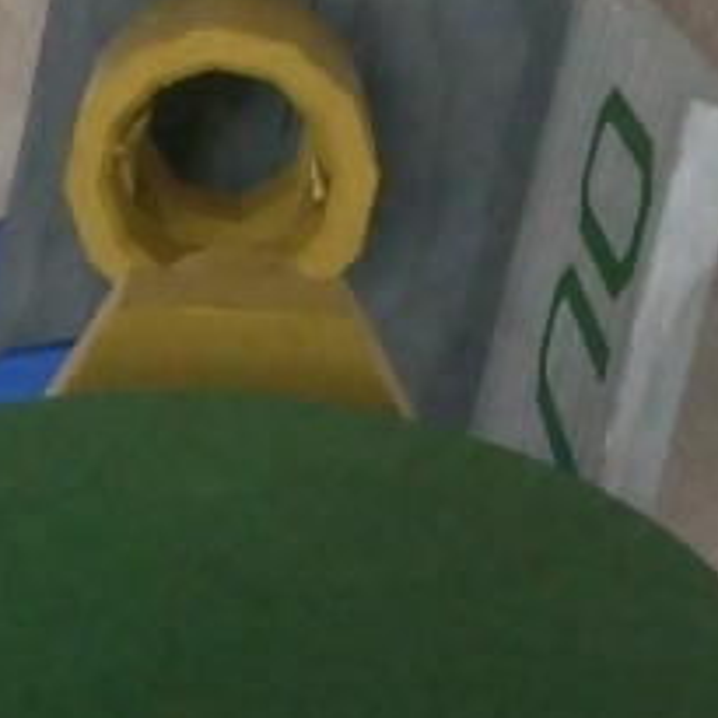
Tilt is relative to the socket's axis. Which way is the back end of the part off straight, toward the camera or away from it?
Toward the camera, by 2°.

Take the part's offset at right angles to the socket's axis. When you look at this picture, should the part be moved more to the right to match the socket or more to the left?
left

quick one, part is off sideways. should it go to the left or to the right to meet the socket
to the left
